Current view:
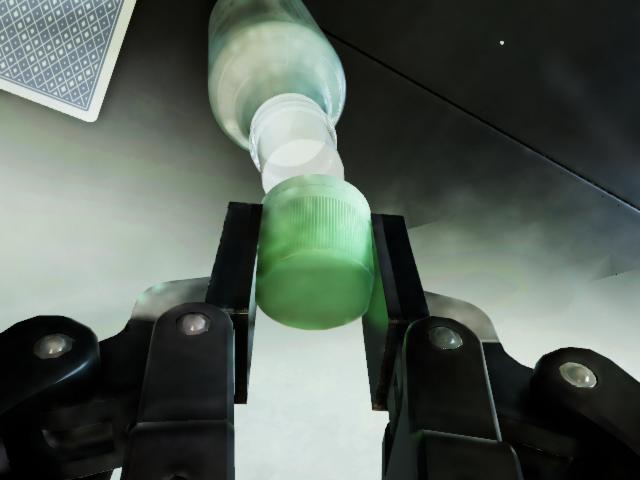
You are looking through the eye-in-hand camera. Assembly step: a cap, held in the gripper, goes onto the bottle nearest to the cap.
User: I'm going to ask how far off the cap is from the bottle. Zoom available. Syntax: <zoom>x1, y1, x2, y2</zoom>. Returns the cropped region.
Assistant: <zoom>180, 110, 430, 360</zoom>
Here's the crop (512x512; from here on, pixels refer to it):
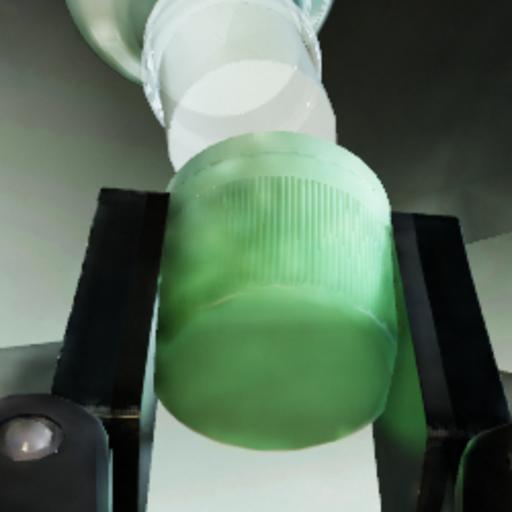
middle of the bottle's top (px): (252, 138)
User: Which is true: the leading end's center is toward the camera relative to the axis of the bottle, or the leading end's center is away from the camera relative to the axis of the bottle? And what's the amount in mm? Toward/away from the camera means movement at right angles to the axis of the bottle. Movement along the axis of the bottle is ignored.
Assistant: 0 mm
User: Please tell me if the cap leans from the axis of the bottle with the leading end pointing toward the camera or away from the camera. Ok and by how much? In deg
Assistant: toward, 10.3 degrees
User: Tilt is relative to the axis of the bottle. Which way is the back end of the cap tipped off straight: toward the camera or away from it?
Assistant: The back end is tipped away from the camera.
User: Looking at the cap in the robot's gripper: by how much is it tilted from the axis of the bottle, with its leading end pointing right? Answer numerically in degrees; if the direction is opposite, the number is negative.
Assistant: 11.1
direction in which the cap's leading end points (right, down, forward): [0.00, -0.70, 0.72]
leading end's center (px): (275, 220)
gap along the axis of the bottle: 21 mm
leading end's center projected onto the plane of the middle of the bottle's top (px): (251, 138)
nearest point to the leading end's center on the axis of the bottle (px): (276, 220)
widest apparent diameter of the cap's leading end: 229 px
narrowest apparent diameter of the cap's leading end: 170 px
